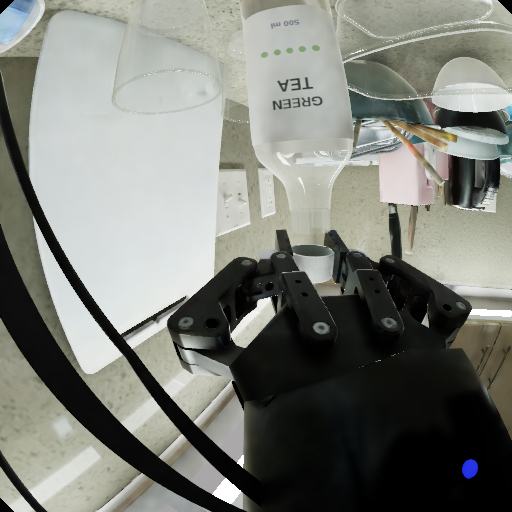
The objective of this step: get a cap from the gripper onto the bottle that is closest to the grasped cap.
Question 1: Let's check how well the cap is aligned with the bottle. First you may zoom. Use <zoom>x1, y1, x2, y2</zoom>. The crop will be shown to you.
<zoom>260, 190, 360, 290</zoom>
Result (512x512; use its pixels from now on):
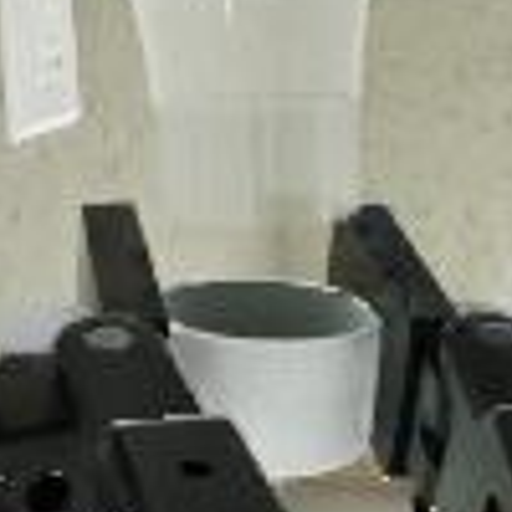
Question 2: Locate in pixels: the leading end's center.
(261, 307)
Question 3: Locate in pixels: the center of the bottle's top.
(260, 209)
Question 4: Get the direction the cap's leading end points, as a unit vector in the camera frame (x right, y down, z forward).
[-0.01, -0.95, -0.31]
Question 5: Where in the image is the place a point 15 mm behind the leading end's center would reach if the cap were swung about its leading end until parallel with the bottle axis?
(262, 420)
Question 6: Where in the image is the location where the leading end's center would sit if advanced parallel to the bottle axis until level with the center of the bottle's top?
(259, 220)
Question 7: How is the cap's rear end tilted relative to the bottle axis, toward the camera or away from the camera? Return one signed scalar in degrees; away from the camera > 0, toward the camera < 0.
0
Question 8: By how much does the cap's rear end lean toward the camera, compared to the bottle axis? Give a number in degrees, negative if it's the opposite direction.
0
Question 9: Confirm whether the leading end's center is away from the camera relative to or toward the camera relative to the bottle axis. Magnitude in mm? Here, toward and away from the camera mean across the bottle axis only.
Unclear from this view: probably between 17.0 mm toward and 3.0 mm toward. A closer look or another angle would help.
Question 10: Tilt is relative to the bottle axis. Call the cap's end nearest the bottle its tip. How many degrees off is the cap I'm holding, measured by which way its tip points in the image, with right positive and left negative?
4°
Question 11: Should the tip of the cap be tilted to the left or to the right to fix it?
The tip should be tilted to the left.
